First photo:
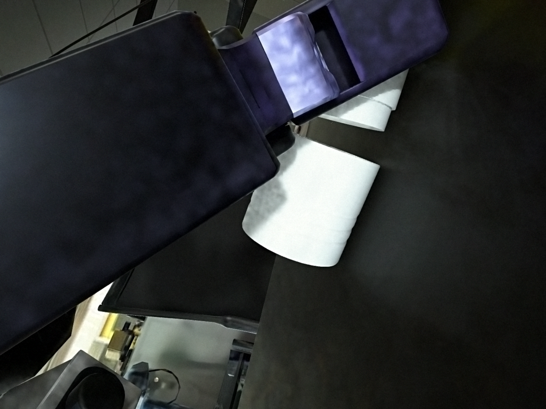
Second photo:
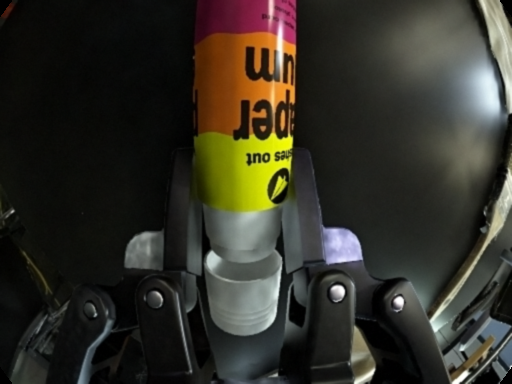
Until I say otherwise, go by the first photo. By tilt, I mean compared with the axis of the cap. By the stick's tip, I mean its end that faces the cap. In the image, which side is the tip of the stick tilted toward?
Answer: Right
